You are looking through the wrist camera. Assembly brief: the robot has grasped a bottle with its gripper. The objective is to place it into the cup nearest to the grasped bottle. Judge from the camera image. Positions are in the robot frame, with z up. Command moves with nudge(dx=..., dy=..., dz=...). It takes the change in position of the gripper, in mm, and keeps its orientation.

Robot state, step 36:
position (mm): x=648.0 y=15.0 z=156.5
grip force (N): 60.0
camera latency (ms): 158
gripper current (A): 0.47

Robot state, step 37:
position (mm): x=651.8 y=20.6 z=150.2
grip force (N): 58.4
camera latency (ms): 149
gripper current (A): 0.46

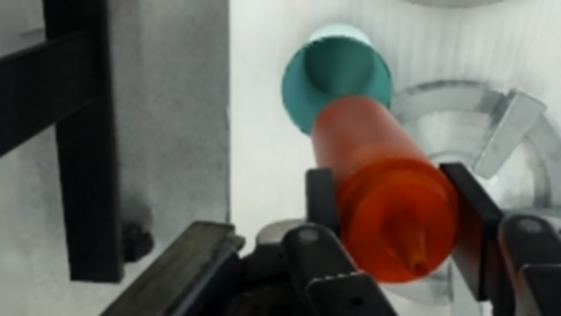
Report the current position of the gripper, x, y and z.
x=651.8 y=20.6 z=150.2
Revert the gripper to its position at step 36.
nudge(dx=-3.8, dy=-5.6, dz=6.3)
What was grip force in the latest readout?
58.4 N
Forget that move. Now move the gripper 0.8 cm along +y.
nudge(dx=0.0, dy=8.0, dz=0.0)
